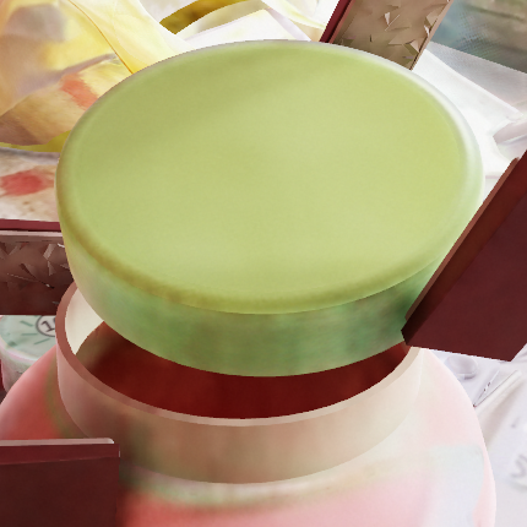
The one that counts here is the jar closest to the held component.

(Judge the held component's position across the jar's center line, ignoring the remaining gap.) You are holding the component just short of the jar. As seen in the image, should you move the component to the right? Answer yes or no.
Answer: No
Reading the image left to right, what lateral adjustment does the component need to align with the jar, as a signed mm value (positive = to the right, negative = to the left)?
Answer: -5.6 mm
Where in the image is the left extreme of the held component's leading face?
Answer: (68, 215)
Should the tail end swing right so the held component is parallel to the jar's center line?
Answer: yes
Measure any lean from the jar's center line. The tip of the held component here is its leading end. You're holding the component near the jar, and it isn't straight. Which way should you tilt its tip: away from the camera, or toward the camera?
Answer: toward
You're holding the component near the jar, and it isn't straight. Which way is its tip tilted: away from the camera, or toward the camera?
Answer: away
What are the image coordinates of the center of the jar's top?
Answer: (245, 308)
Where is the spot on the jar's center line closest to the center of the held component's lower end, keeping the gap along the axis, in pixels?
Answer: (247, 214)
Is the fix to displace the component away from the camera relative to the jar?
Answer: No
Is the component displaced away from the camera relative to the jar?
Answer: Yes
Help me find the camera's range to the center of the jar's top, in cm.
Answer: 22.2 cm
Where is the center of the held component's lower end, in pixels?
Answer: (275, 213)
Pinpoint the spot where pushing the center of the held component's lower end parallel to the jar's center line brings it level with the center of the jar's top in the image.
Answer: (271, 306)
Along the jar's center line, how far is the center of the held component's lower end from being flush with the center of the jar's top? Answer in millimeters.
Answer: 22.7 mm
